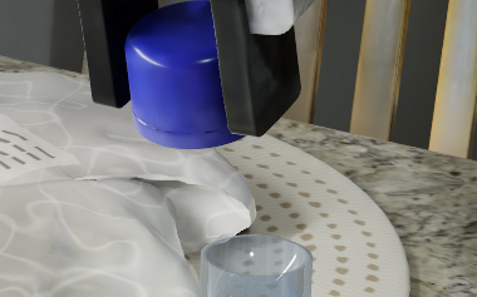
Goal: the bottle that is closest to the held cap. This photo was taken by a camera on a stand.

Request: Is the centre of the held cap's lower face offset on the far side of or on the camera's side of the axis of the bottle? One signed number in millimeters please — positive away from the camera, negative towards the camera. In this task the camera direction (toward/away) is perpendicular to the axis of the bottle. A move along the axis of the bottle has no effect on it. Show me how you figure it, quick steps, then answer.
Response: Lower end at [202, 114], bottle at [256, 256]
Gap along the axis ≈ 32.1 mm
Pushed straight on, it lands at [197, 248]
Its miss has a component of 5.7 px away from the camera
Scale that way ≈ 1.7 px/mm
Offset = 5.7 / 1.7 = 3.4 mm
So: 3.4

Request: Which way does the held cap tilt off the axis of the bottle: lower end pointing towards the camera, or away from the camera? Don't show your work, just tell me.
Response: away

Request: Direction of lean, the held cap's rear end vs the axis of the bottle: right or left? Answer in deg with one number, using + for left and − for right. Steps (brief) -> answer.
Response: Lower end at [202, 114]
20 mm back along its center line: [192, 35]
If it were straight, that would be at [205, 28]
The difference has a component of 12.5 px left
At about 4.57 px/mm, that's 12.5 / 4.57 = 2.7 mm
Its rear end leans asin(2.7 / 20) = 8° that way, so its lower end points right
So: 8
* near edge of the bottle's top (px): [256, 278]
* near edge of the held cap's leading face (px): [202, 149]
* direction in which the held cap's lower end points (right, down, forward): [0.10, 0.84, 0.53]
